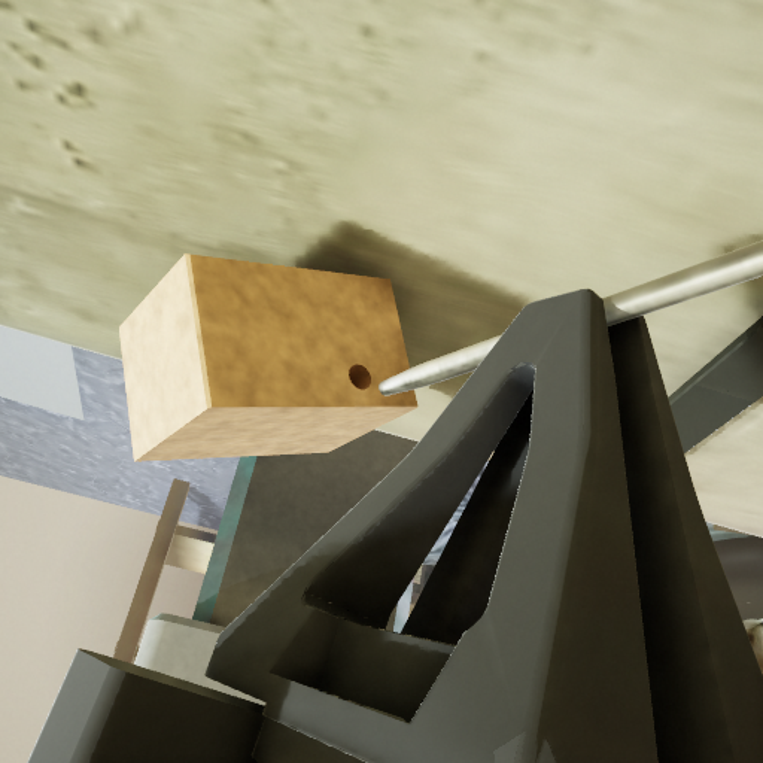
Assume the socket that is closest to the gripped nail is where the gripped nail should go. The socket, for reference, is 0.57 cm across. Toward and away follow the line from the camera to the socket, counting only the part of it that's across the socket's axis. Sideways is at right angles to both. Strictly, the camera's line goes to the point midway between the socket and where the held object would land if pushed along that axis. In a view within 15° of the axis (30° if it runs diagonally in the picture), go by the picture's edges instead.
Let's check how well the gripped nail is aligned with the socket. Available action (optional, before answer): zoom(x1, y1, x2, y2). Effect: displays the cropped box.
zoom(300, 280, 490, 470)
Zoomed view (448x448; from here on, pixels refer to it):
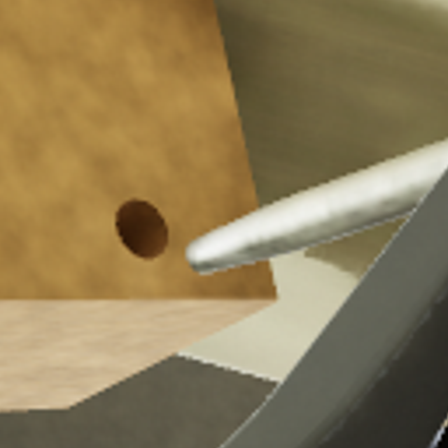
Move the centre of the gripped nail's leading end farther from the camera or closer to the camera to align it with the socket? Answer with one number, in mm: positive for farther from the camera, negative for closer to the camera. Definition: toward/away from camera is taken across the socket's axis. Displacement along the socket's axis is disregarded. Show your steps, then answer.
Leading end at [200, 256], socket at [142, 229]
Gap along the axis ≈ 1.9 mm
Pushed straight in, it lands at [187, 263]
Its miss has a component of 22.7 px farther from the camera
Scale that way ≈ 8.21 px/mm
Offset = 22.7 / 8.21 = 2.8 mm
So: -2.8
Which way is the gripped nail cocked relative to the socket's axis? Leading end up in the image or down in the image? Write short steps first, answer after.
Leading end at [200, 256]
20 mm back along its center line: [353, 202]
If it were straight, that would be at [343, 176]
The difference has a component of 27.9 px down in the image
At about 12.17 px/mm, that's 27.9 / 12.17 = 2.3 mm
Its rear end leans asin(2.3 / 20) = 7° that way, so its leading end points up in the image
So: Up
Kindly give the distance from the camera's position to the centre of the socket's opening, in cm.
16.7 cm
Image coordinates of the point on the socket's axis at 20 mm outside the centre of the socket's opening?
[280, 146]
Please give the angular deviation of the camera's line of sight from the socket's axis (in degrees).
42 degrees
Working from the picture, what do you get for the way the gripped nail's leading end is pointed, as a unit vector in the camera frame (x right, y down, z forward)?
[-0.63, 0.23, 0.74]
